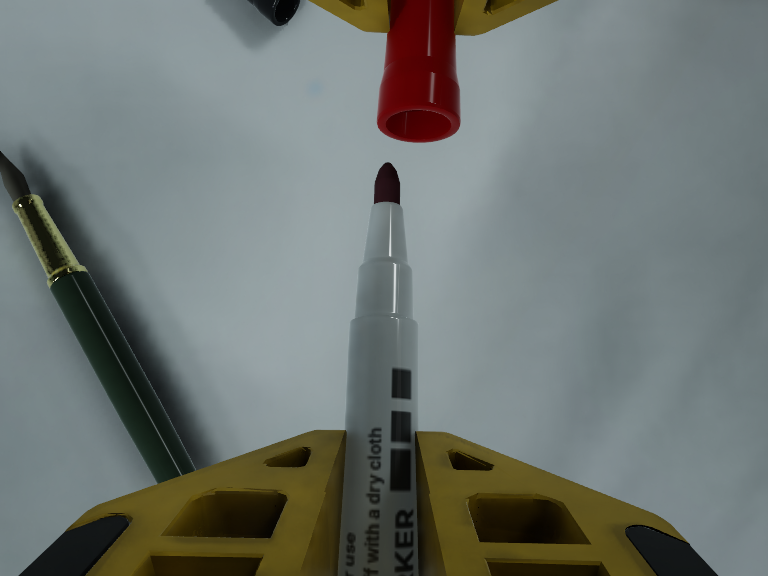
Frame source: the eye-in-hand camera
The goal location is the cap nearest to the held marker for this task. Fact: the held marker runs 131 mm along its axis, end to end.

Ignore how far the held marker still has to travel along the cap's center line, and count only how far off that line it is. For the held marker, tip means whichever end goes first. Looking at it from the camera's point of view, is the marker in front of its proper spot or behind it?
behind
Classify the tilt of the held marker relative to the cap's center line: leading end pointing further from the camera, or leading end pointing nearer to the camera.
further
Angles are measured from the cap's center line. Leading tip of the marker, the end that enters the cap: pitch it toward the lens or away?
Toward the lens
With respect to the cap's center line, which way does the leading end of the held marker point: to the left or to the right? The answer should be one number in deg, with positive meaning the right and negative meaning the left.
-1
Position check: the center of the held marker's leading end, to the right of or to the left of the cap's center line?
left
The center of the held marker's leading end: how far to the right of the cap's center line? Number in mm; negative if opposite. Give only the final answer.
-5.0
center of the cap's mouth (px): (418, 126)
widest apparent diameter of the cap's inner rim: 63 px
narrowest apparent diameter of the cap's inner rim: 28 px
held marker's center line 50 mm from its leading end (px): (380, 455)
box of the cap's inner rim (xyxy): [387, 111, 450, 139]
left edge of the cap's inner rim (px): (386, 124)
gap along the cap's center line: 3.5 mm
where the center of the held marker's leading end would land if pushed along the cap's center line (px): (388, 145)
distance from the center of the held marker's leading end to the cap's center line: 9.4 mm
